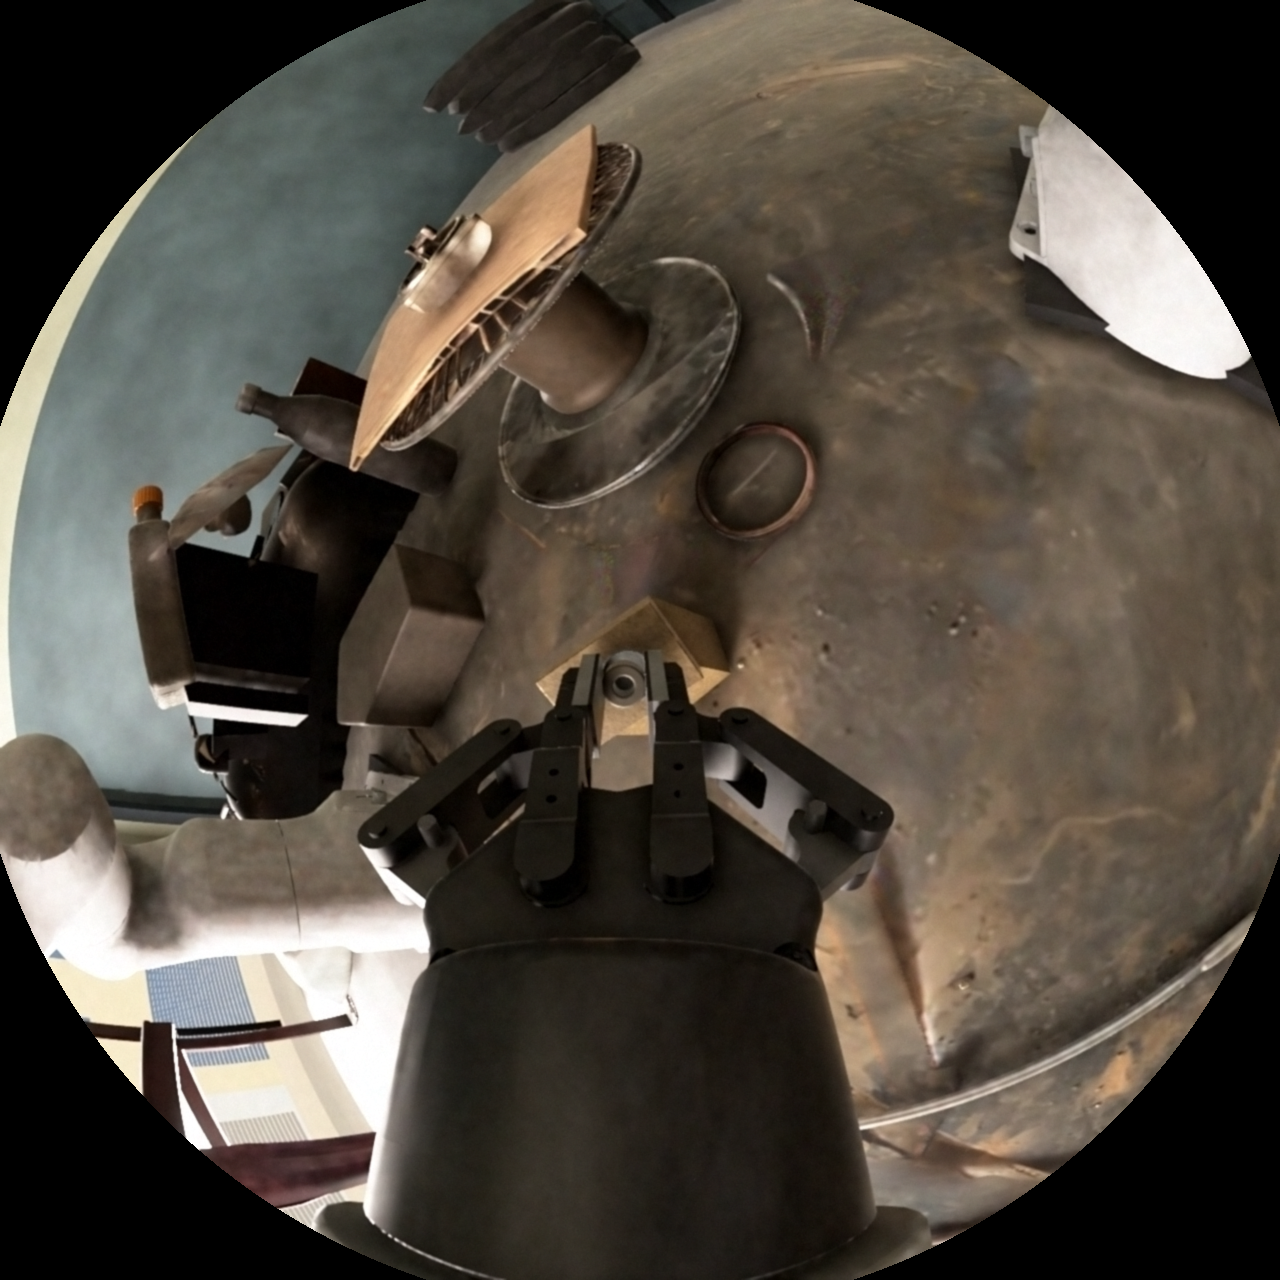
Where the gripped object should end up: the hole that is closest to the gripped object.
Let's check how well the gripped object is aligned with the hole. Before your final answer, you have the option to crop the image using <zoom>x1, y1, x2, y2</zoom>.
<zoom>560, 610, 670, 720</zoom>
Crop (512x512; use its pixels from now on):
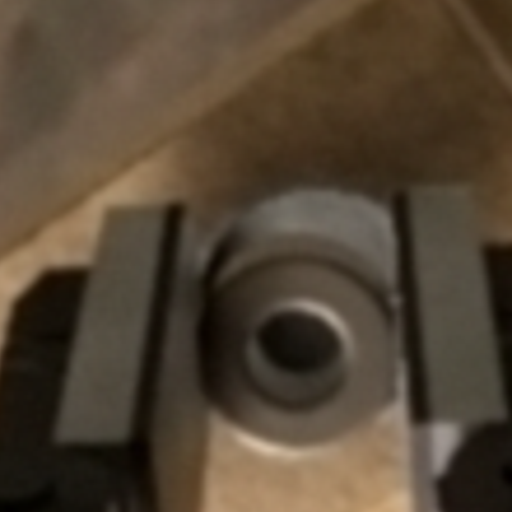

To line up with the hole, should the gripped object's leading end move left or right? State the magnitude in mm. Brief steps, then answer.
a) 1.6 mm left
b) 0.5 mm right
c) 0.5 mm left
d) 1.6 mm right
Leading end at (301, 328), hole at (321, 310)
Gap along the axis ≈ 4.4 mm
Pushed straight in, it lands at (302, 311)
Its miss has a component of 18.5 px left
Scale that way ≈ 11.44 px/mm
Offset = 18.5 / 11.44 = 1.6 mm
So: d

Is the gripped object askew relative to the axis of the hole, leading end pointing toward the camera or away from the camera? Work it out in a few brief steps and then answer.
Leading end at (301, 328)
10 mm back along its center line: (296, 355)
If it were straight, that would be at (297, 370)
The difference has a component of 14.9 px toward the camera
At about 11.48 px/mm, that's 14.9 / 11.48 = 1.3 mm
Its back end leans asin(1.3 / 10) = 7° that way, so its leading end points away from the camera
So: away
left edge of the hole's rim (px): (196, 301)
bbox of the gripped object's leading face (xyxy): [201, 230, 400, 424]
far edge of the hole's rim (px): (313, 425)
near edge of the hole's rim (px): (329, 190)
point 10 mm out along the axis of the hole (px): (318, 350)
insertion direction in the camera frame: [0.00, -0.26, 0.96]
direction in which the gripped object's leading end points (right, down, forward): [0.00, -0.13, 0.99]
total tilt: 8°
